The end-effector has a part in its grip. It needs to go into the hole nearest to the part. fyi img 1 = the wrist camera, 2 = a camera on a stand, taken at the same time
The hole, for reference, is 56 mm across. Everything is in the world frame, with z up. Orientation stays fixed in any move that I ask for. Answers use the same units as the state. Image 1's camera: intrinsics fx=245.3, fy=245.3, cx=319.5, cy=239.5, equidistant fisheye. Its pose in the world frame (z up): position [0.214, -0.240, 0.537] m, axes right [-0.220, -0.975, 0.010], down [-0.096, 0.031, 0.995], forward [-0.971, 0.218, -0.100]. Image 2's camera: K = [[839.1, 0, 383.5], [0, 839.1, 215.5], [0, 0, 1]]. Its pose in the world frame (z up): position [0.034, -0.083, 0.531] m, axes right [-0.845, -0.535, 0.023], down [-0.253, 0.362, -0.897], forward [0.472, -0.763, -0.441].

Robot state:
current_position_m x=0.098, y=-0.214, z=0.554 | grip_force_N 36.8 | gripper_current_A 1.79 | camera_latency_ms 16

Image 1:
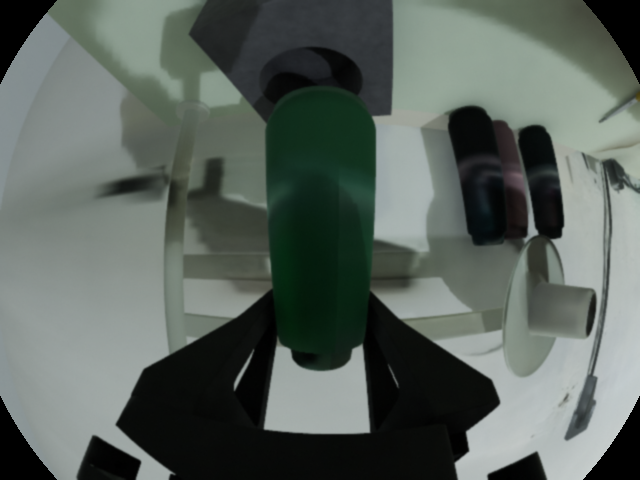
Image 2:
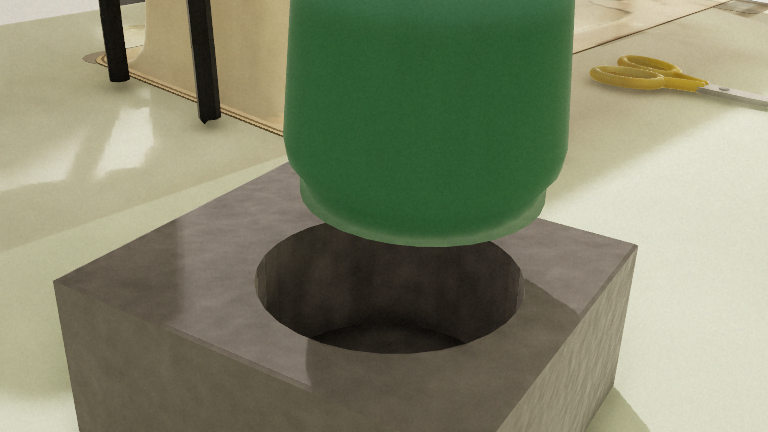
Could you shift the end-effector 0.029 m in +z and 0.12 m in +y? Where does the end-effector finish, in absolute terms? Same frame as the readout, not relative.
x=0.098, y=-0.094, z=0.583
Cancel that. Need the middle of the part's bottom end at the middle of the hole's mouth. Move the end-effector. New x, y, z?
x=0.102, y=-0.210, z=0.535
